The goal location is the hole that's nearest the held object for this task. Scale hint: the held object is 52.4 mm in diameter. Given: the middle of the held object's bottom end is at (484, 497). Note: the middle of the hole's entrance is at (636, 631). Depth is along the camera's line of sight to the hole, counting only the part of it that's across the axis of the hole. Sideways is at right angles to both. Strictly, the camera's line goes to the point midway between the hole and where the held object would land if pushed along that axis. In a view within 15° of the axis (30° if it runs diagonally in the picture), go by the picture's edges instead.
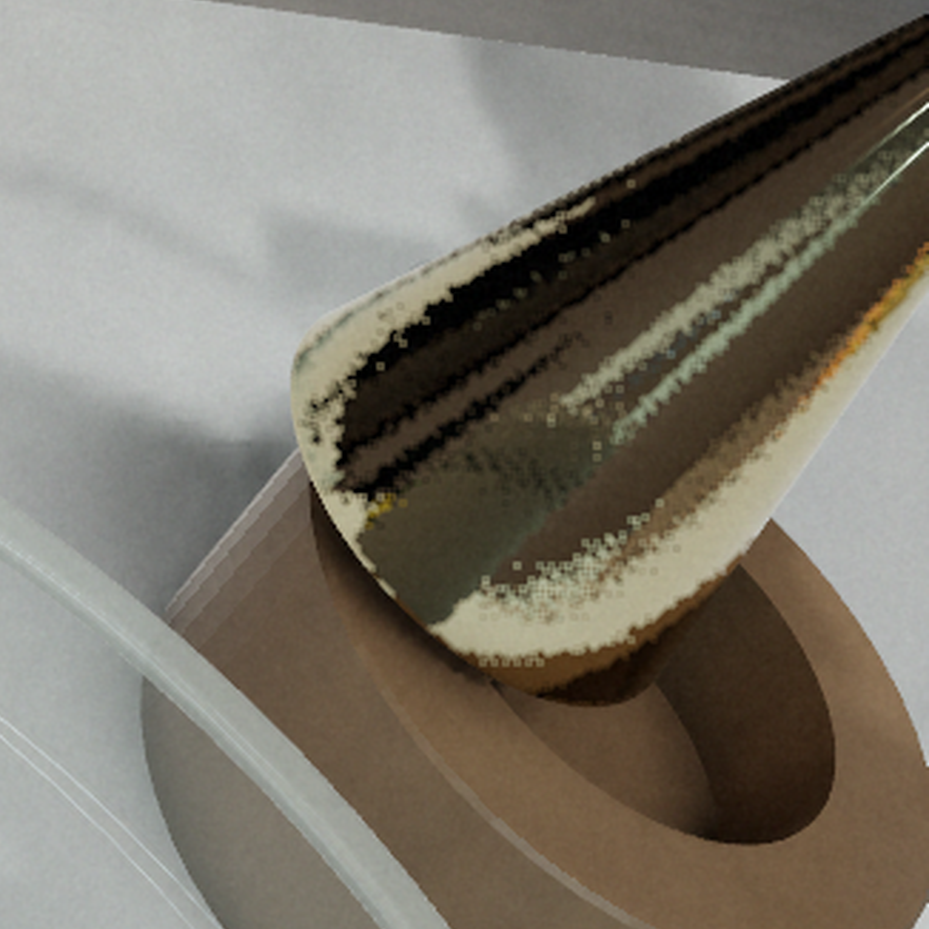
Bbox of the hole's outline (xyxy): [429, 443, 834, 844]
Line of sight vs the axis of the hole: 58°
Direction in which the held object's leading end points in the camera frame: [-0.52, 0.55, 0.65]
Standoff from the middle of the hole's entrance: 2.9 mm
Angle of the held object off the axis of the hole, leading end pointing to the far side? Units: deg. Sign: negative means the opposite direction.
-2
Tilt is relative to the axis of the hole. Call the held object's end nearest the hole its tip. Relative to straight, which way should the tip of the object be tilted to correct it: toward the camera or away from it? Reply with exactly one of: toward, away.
away
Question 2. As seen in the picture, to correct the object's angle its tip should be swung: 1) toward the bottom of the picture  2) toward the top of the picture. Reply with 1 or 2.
1
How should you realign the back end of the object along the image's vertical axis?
Tilt it up
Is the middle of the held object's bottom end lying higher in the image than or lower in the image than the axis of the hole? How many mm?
Higher, 21.4 mm
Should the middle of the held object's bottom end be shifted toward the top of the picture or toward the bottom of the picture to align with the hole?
Down
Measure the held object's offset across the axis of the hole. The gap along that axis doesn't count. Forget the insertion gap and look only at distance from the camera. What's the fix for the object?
Move it away from the camera.
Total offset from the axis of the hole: 22.3 mm
